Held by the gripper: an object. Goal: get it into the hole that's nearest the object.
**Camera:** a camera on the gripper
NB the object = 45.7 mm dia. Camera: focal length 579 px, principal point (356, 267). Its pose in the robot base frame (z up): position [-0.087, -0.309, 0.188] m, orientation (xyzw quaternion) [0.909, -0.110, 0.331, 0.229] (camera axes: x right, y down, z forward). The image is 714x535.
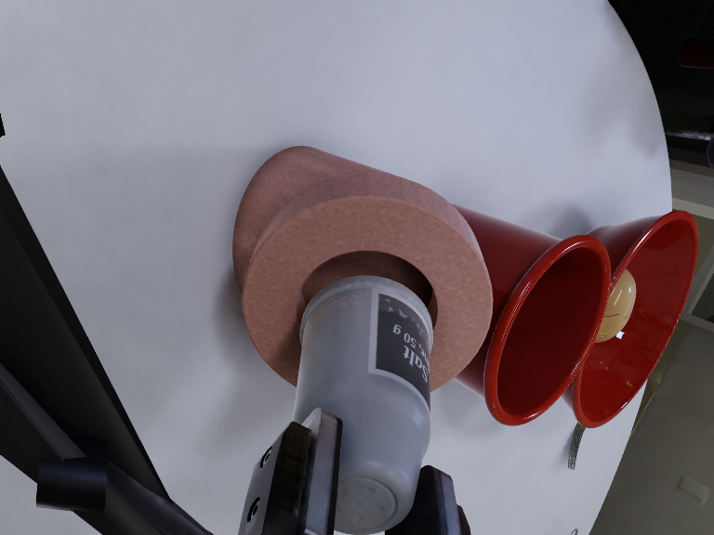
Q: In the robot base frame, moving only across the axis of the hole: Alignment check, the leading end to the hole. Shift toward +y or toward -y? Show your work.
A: Move to the right ≈ -0.1 mm, along [0.74, -0.05, 0.67]
Move further from the camera ≈ -6.1 mm, along [-0.04, -1.00, -0.04]
y: -0.1 × -0.05 + -6.1 × -1.0 = 6.1 mm
=> +y

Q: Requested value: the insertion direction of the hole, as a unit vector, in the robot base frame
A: [0.67, 0.00, -0.74]

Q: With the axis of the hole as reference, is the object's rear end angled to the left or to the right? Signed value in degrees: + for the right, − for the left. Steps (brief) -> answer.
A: Leading end at (366, 330)
50 mm back along its center line: (360, 436)
If it were straight, that would be at (365, 435)
The difference has a component of 4.3 px to the left
At about 3.62 px/mm, that's 4.3 / 3.62 = 1.2 mm
Its rear end leans asin(1.2 / 50) = 1° that way, so its leading end points to the right
=> -1

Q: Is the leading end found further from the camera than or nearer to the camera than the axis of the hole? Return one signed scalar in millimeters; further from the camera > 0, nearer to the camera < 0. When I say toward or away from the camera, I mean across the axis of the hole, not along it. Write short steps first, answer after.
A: Leading end at (366, 330), hole at (366, 313)
Gap along the axis ≈ 1.6 mm
Pushed straight in, it lands at (366, 327)
Its miss has a component of 14.4 px further from the camera
Scale that way ≈ 2.35 px/mm
Offset = 14.4 / 2.35 = 6.1 mm
=> 6.1

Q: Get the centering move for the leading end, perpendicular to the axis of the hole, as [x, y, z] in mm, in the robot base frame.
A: [0.2, 6.1, 0.2]

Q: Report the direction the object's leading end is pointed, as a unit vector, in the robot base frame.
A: [0.69, 0.00, -0.73]

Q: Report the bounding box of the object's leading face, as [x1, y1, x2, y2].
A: [301, 274, 432, 380]

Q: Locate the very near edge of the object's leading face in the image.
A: (367, 273)

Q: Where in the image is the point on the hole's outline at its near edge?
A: (367, 250)

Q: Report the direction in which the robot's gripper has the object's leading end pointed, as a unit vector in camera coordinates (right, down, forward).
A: [0.05, -0.49, 0.87]

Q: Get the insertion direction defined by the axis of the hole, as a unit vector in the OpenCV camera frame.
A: [0.02, -0.49, 0.87]

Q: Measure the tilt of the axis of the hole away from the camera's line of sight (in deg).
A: 34

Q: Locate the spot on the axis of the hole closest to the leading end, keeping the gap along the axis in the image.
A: (366, 315)
